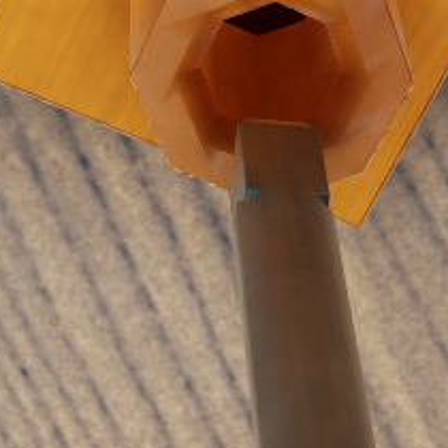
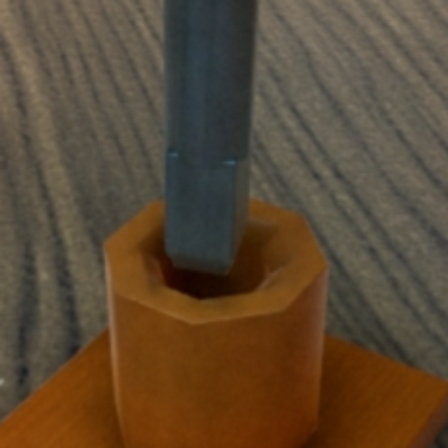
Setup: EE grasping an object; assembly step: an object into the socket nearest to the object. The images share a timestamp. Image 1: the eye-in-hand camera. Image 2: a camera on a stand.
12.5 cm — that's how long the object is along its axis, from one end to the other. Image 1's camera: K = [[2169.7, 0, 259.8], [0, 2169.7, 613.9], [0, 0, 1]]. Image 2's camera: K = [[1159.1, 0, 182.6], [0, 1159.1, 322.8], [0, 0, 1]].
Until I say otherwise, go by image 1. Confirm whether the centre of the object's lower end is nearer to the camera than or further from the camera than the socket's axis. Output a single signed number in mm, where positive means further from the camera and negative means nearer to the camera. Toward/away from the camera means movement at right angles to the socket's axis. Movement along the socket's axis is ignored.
6
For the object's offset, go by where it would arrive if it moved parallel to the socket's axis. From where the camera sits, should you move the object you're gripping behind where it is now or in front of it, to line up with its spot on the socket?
In front
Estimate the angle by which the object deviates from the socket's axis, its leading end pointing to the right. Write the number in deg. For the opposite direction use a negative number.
-1.2
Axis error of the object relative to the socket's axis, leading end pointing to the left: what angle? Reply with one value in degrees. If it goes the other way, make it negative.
1.2
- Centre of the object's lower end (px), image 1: (271, 147)
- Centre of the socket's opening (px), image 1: (272, 80)
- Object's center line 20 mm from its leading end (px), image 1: (286, 250)
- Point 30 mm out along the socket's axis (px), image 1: (288, 232)
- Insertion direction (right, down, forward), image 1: [-0.04, -0.63, 0.77]
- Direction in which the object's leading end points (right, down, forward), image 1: [-0.06, -0.64, 0.77]
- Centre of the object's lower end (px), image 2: (206, 258)
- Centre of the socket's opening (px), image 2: (214, 251)
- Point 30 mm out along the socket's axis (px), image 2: (214, 22)
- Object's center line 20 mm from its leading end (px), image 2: (209, 106)
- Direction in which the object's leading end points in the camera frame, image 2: [0.00, 0.77, 0.64]
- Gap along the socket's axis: 3 mm
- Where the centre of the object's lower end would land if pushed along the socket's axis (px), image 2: (206, 279)
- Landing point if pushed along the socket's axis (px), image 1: (270, 132)
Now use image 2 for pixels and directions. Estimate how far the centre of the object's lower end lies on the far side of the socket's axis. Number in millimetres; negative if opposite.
-6
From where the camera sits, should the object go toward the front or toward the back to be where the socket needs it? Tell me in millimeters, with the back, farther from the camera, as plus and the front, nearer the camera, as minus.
+6 mm
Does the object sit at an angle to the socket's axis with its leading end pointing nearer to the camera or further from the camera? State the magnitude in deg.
0.4° further
